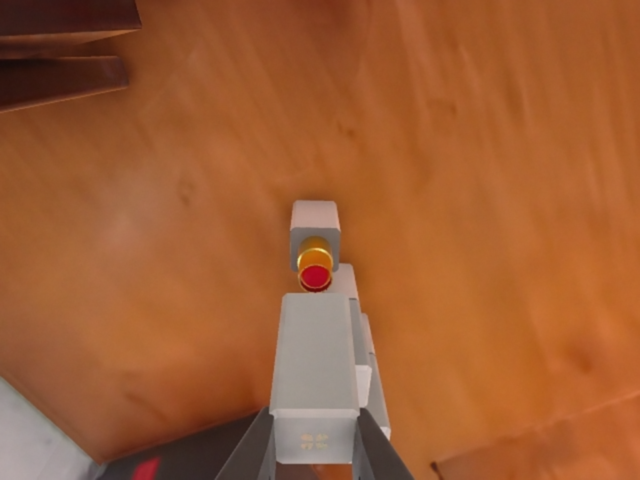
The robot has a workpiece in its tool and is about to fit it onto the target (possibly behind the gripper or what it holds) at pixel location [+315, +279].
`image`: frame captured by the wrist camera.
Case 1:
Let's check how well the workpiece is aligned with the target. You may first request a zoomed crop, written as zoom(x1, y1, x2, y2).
zoom(200, 200, 480, 480)
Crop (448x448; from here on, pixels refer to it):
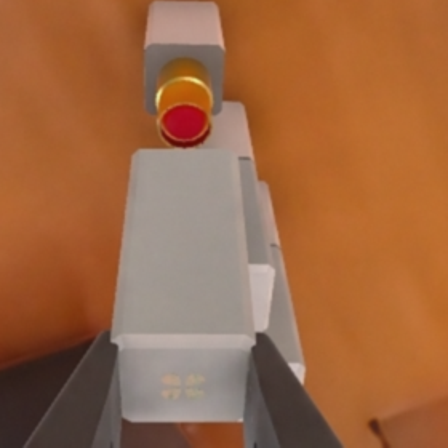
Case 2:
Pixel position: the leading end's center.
(185, 188)
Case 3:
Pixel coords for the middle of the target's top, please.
(185, 126)
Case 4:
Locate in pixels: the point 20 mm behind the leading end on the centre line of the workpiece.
(184, 263)
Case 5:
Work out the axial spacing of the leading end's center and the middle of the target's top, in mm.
22
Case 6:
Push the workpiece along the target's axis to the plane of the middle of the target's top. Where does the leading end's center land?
(184, 133)
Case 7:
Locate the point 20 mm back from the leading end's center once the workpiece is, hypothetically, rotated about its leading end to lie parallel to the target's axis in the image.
(186, 255)
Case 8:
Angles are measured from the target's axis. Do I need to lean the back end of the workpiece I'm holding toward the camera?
Yes.
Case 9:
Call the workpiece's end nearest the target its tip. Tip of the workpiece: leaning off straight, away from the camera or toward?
Toward
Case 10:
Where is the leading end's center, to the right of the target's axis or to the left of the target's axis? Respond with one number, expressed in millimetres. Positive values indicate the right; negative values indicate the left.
0
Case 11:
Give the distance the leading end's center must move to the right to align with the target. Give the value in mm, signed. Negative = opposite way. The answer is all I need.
0
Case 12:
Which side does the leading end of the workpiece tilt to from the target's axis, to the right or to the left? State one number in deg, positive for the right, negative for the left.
1
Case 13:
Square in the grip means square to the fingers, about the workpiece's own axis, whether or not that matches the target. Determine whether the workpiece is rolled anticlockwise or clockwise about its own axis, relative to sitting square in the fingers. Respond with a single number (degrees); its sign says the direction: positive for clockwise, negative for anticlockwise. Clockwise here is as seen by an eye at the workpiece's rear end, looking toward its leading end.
-1
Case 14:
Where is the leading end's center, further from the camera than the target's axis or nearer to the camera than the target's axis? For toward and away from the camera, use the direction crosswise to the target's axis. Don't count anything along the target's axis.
Further
